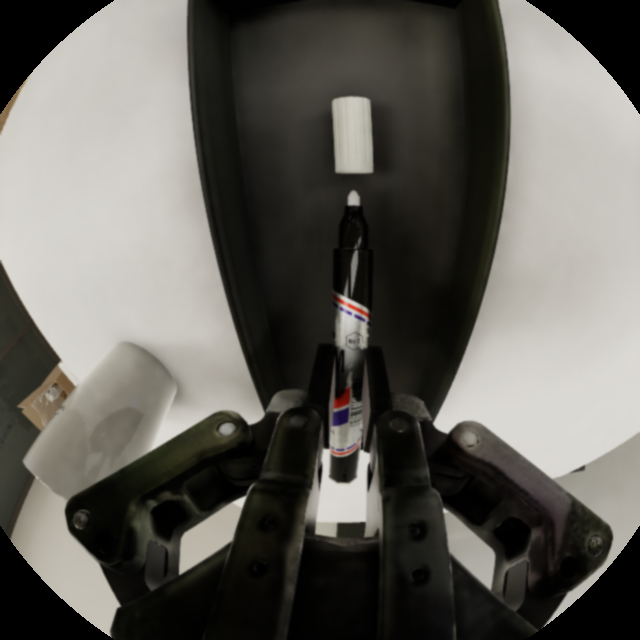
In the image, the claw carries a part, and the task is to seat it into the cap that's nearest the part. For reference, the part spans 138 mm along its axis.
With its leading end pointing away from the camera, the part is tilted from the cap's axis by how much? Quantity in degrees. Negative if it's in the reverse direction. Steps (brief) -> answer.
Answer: Leading end at (353, 190)
50 mm back along its center line: (351, 325)
If it were straight, that would be at (354, 308)
The difference has a component of 22.1 px towards the camera
At about 1.41 px/mm, that's 22.1 / 1.41 = 15.7 mm
Its rear end leans asin(15.7 / 50) = 18° that way, so its leading end points away from the camera
So: 18
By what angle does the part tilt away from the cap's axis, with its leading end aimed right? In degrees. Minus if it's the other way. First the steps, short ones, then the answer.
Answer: Leading end at (353, 190)
50 mm back along its center line: (351, 325)
If it were straight, that would be at (354, 308)
The difference has a component of 2.2 px left
At about 2.45 px/mm, that's 2.2 / 2.45 = 0.9 mm
Its rear end leans asin(0.9 / 50) = 1° that way, so its leading end points right
So: 1
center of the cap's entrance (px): (354, 172)
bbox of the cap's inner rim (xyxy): [338, 171, 370, 173]
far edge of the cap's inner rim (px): (354, 171)
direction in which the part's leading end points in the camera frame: [-0.01, -0.95, -0.30]
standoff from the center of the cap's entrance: 6.3 mm
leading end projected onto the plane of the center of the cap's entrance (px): (353, 173)
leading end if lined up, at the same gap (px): (354, 189)
